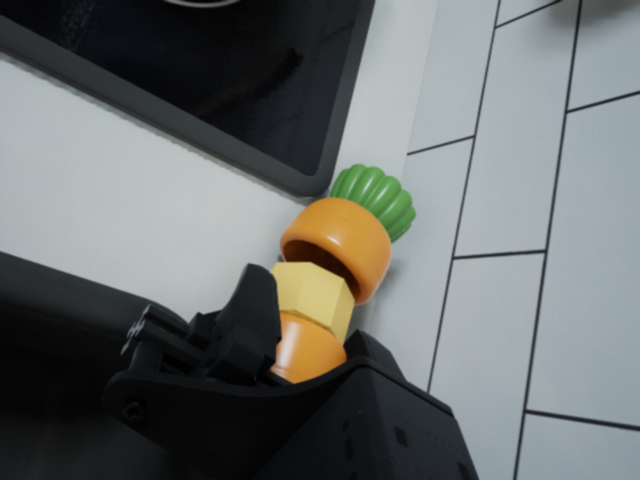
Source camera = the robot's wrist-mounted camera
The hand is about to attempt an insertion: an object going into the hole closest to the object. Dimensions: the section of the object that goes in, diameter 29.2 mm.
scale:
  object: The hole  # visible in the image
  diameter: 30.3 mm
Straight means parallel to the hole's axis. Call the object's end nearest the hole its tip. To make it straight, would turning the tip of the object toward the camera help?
Yes
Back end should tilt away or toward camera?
away
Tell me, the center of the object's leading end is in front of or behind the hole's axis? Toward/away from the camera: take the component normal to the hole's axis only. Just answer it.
behind
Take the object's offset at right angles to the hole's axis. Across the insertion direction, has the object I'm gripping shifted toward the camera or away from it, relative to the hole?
It has shifted away from the camera.
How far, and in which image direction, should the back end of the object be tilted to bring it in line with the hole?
16° to the left
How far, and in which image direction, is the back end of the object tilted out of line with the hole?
16° to the right
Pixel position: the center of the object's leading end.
(309, 289)
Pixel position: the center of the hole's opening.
(321, 272)
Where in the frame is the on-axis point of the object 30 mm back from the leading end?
(282, 369)
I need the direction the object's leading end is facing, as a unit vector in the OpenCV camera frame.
[0.26, -0.77, 0.59]
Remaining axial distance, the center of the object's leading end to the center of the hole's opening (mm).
5.6 mm
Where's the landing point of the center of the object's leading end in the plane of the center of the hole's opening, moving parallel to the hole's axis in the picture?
(318, 276)
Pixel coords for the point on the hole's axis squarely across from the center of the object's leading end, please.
(311, 284)
